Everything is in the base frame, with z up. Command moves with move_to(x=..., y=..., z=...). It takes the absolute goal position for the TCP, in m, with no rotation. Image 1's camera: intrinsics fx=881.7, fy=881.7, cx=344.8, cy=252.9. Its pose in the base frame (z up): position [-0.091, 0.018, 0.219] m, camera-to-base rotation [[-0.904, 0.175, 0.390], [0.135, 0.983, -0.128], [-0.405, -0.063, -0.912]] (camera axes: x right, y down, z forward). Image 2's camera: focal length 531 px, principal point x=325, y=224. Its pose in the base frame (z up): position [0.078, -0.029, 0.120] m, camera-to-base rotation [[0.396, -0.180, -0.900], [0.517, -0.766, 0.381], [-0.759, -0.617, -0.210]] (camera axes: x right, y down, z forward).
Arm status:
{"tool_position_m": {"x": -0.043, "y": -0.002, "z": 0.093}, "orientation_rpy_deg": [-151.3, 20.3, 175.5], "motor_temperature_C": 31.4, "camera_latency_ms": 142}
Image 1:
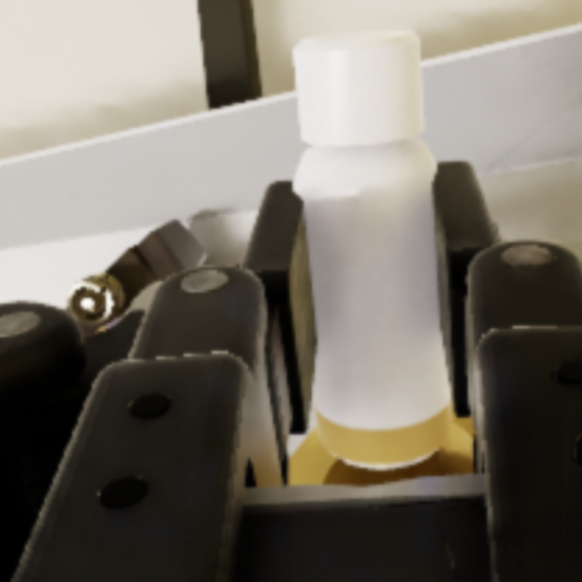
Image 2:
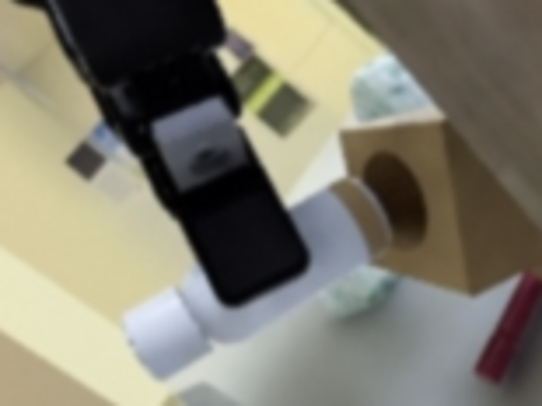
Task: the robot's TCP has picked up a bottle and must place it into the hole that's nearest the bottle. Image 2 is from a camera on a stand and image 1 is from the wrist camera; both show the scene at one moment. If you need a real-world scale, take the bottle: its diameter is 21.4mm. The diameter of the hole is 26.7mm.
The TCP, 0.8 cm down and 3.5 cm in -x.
move_to(x=-0.078, y=-0.002, z=0.085)
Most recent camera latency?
142 ms
